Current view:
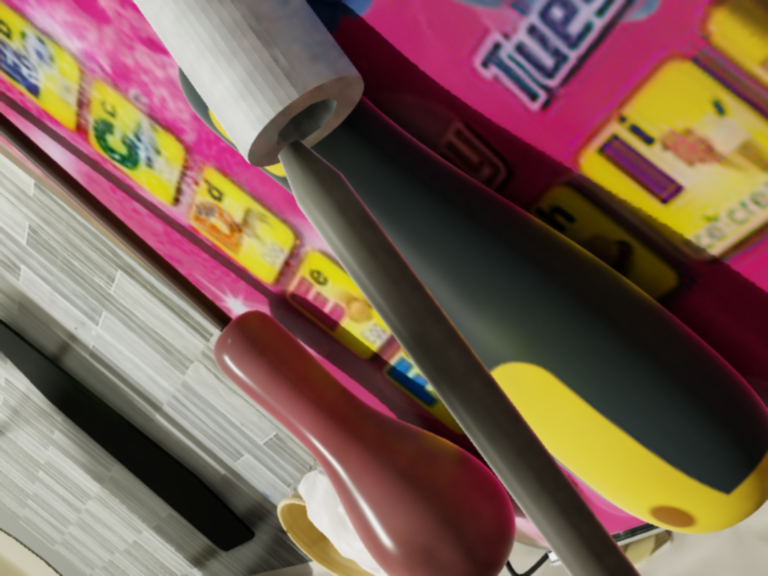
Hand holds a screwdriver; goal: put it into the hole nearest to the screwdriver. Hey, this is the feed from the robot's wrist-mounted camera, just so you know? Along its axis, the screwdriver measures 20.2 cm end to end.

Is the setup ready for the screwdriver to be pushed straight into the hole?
Not yet. Tilt the screwdriver's back end 3.6° to the near side, pivoting on its leading end. Shift the screwdriver 3 mm right. Then push it straight in.
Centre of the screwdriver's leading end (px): (289, 148)
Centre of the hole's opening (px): (306, 122)
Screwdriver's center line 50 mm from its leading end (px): (545, 495)
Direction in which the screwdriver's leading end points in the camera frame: [-0.59, -0.80, 0.07]
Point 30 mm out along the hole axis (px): (456, 330)
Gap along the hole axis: 1 mm
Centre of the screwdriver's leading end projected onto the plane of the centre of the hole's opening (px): (284, 141)
